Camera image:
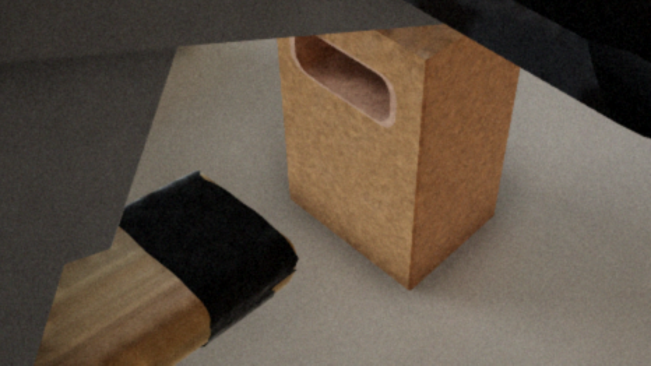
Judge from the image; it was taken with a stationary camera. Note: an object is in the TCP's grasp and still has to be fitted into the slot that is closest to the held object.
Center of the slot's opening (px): [340, 74]
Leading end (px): [245, 223]
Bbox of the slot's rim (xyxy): [294, 27, 390, 121]
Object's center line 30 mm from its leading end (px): [85, 319]
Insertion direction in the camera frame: [0.65, -0.47, 0.60]
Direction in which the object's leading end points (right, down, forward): [0.57, -0.35, 0.75]
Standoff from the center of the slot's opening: 35.5 mm
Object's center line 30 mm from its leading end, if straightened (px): [83, 335]
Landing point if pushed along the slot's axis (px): [387, 124]

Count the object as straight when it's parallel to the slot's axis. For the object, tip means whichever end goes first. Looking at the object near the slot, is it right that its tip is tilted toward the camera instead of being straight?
No

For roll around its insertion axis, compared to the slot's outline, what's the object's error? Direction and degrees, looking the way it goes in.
Clockwise 3°

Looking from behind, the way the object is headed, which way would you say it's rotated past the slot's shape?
Clockwise.

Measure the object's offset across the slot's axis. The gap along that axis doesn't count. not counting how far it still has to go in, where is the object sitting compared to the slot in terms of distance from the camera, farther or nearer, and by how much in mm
nearer, 4.3 mm

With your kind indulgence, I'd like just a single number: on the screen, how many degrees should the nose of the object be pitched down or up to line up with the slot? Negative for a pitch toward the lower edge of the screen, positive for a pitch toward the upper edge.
+4°
